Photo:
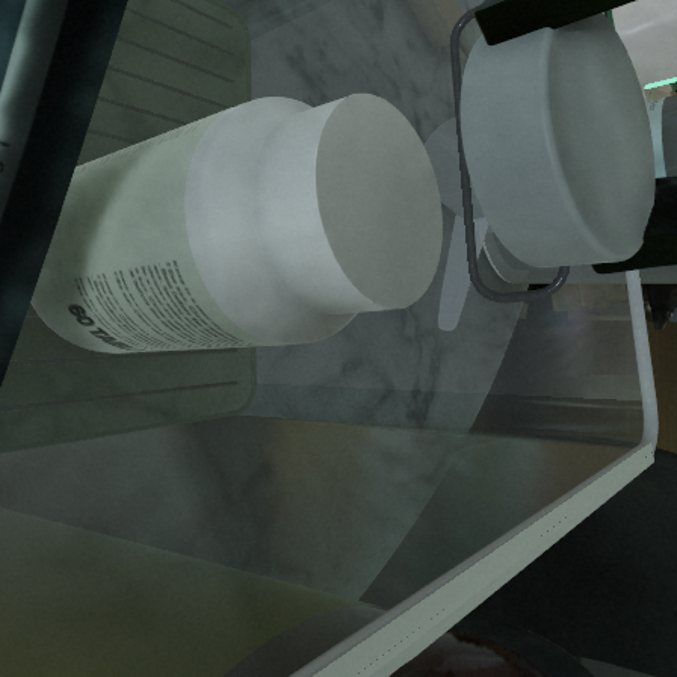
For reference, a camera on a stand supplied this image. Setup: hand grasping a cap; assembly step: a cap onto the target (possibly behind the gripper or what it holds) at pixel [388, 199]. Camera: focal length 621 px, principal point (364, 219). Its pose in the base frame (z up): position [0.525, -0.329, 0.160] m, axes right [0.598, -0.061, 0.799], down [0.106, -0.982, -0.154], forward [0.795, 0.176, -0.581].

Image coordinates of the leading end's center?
(529, 146)
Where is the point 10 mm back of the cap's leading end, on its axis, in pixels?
(578, 135)
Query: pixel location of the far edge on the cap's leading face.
(577, 137)
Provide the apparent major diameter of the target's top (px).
221 px
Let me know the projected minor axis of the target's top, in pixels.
121 px
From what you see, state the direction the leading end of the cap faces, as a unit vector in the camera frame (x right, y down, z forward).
[-0.73, 0.13, 0.67]
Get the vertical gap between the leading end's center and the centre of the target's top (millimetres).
21.5 mm
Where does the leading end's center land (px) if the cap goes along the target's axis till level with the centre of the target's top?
(432, 168)
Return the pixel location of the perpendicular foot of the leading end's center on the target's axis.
(493, 177)
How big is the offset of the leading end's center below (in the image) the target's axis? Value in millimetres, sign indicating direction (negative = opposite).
-4.1
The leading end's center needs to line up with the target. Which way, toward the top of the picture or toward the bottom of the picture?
down
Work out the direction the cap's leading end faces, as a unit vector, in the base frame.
[0.11, 0.04, -0.99]
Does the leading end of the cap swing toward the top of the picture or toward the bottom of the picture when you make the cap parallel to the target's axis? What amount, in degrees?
down, 0.5°
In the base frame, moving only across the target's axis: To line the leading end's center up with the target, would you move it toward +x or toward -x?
-x
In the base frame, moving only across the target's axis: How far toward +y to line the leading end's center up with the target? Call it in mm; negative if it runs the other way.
-9.1
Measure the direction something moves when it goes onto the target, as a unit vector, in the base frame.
[0.00, 0.00, -1.00]
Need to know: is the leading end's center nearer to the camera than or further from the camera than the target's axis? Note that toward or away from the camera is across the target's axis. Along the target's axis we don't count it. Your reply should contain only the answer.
further
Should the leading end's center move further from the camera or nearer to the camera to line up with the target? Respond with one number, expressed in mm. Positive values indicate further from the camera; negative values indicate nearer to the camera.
-19.6
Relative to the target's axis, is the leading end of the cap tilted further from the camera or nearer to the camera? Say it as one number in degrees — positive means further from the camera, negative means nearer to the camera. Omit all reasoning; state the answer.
6.9
